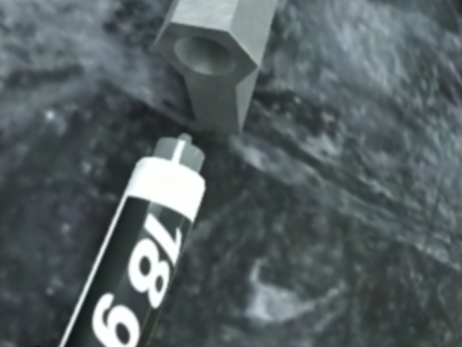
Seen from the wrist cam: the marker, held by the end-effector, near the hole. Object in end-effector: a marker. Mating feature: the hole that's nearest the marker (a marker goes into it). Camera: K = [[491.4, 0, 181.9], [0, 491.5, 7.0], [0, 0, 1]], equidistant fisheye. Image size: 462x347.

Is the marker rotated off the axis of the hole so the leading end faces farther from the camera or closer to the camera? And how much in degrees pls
0°

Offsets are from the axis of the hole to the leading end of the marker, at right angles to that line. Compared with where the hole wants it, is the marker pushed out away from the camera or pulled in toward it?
Pulled in

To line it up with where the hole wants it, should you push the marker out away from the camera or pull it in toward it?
Push out

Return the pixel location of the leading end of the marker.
[186, 134]

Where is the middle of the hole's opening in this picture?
[204, 56]

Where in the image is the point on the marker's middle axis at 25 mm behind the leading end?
[152, 224]

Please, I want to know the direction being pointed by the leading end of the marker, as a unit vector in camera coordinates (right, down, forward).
[0.32, -0.73, 0.60]

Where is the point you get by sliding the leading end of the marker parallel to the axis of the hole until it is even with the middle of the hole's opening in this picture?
[215, 52]

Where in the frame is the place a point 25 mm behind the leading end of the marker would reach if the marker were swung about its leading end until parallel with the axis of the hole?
[153, 224]
